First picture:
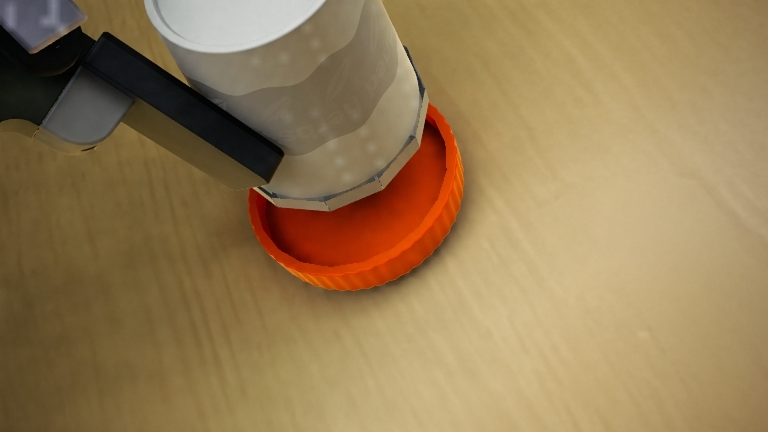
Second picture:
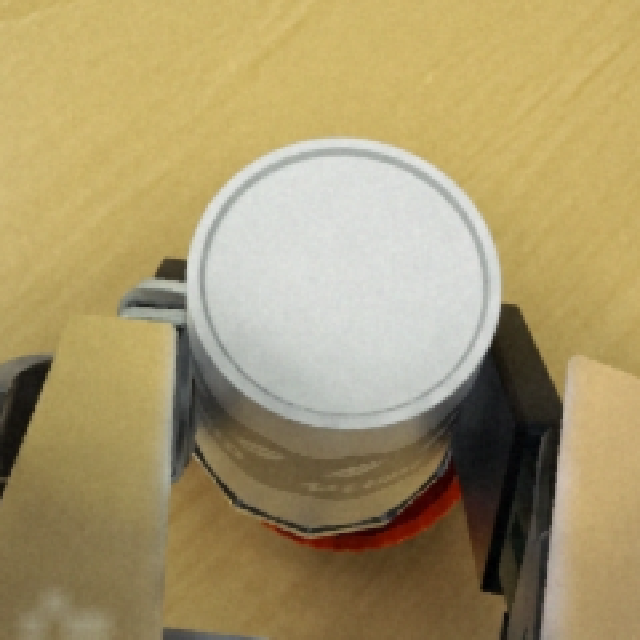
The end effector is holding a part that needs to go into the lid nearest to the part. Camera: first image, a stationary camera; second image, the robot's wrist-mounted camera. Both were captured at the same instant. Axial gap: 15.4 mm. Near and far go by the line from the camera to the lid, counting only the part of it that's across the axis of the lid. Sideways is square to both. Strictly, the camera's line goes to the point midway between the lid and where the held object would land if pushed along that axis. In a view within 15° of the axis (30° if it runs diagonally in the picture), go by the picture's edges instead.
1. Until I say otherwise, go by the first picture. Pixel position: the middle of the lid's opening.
(348, 174)
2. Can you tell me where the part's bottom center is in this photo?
(326, 118)
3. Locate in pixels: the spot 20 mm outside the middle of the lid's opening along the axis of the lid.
(315, 125)
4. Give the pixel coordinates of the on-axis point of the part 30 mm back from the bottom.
(281, 34)
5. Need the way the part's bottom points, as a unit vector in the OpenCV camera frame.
[0.22, 0.43, 0.88]
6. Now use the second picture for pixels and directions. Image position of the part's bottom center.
(323, 391)
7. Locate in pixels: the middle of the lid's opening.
(348, 398)
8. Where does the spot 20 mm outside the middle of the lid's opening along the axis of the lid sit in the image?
(354, 378)
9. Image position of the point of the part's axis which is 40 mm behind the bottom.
(340, 301)
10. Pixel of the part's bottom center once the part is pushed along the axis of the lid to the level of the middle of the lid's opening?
(321, 405)
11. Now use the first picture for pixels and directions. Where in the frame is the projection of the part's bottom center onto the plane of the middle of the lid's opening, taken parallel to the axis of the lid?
(351, 156)
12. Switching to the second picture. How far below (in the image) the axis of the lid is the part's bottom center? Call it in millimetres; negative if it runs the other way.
+1
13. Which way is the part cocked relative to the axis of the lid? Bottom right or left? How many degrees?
left, 2°
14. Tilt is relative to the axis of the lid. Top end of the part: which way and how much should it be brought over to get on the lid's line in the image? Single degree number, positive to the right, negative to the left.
-2°
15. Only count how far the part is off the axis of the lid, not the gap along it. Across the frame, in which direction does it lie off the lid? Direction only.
left
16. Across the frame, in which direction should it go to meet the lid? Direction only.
right
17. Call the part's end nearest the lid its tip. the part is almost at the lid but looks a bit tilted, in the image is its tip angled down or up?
its tip is angled down.
